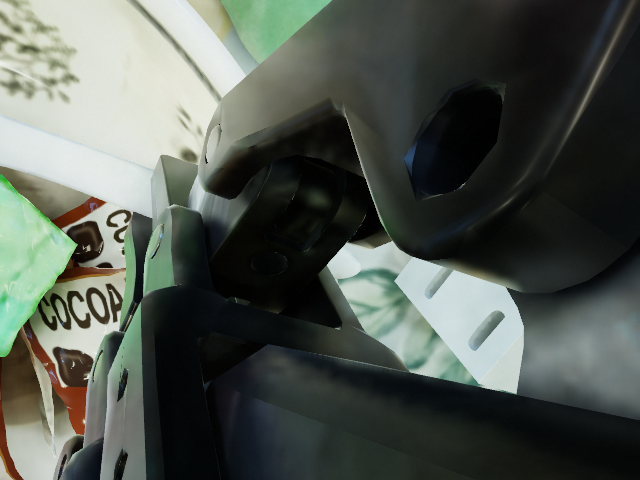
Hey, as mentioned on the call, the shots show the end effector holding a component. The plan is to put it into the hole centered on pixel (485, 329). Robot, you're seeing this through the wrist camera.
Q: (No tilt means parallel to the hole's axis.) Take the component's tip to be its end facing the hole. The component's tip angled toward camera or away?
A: toward
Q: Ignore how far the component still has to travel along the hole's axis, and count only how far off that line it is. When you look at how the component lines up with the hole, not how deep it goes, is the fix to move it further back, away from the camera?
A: No
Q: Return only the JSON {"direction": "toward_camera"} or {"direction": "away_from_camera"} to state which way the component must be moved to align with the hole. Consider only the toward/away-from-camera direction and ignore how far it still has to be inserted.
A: {"direction": "toward_camera"}
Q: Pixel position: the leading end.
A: x=360, y=269
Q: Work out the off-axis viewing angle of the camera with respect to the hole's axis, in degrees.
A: 34.8
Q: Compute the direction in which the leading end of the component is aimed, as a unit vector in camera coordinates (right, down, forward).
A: [0.88, 0.32, 0.35]
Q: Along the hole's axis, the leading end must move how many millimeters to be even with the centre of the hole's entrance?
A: 48.4 mm
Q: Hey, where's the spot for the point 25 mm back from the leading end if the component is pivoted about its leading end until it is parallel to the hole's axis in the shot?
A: x=286, y=240
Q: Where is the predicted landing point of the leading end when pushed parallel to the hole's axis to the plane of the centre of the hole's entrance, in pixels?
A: x=466, y=311
